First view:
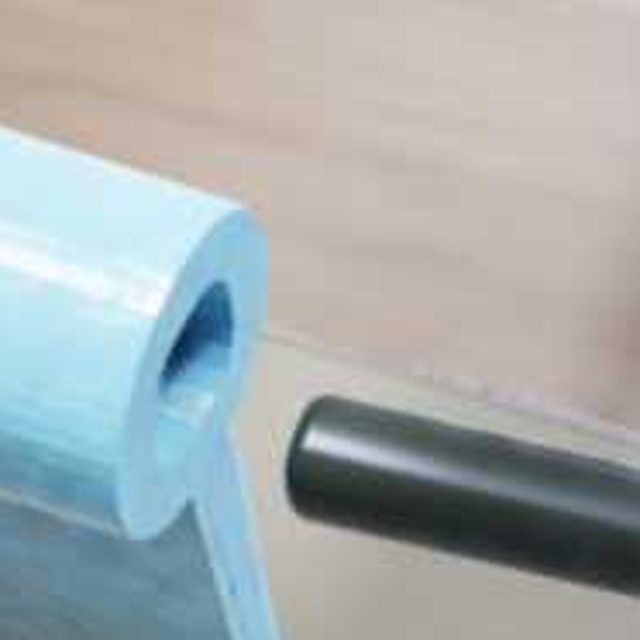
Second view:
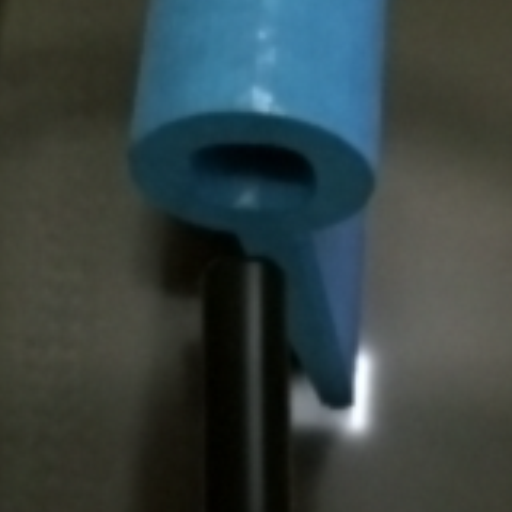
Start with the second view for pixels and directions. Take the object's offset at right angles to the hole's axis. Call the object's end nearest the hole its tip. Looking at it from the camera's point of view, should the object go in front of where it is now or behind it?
front
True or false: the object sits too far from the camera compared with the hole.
True
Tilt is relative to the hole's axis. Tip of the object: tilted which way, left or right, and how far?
6° to the left
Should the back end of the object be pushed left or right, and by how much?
Left, 6°
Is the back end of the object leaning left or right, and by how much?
Right, 6°
